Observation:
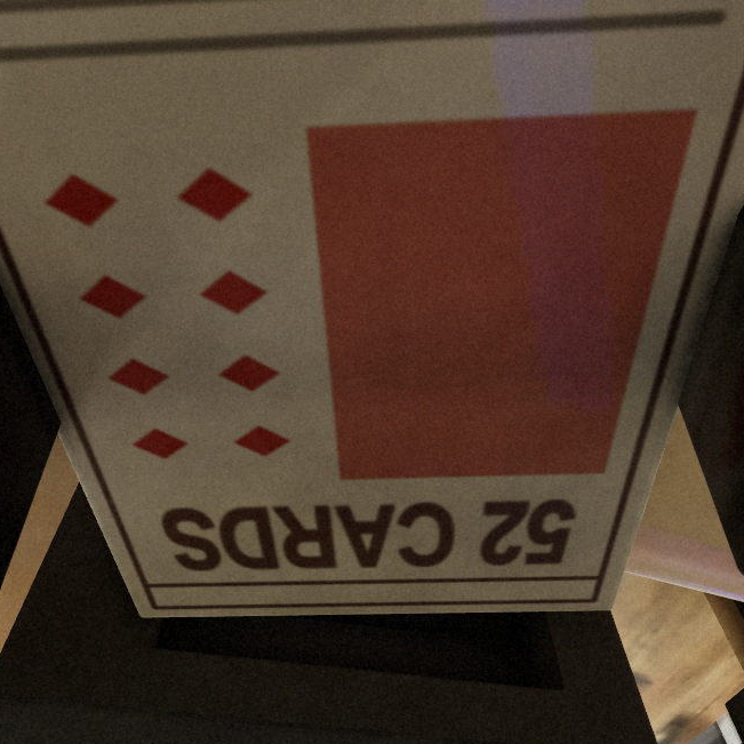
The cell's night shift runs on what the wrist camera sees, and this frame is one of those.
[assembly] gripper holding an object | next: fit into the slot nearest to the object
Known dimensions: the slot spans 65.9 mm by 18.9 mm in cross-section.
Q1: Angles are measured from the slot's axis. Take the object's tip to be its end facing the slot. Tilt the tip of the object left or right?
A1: Left
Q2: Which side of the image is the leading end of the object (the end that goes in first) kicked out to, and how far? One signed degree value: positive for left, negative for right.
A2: -12.0°
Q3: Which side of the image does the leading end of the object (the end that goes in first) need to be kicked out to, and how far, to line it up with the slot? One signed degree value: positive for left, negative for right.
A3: 12.0°
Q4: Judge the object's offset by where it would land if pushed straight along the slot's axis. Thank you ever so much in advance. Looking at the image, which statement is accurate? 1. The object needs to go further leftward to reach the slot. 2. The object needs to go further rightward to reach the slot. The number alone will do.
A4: 2
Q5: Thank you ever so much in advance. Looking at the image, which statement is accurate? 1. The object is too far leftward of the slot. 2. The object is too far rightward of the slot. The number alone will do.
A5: 1
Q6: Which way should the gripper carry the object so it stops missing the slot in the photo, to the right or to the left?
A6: It should carry it to the right.
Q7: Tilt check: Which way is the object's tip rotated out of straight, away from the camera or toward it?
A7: The tip is rotated 7.4° away from the camera.
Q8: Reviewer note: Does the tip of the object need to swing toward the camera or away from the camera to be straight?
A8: The tip needs to swing 7.4° toward the camera.
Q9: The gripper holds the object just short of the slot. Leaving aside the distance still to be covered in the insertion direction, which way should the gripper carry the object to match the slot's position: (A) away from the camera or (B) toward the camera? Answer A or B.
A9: A
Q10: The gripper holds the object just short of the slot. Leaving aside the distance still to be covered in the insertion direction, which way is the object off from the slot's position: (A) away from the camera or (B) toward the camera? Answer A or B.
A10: B
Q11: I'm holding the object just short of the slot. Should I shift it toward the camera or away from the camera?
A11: I should shift it away from the camera.
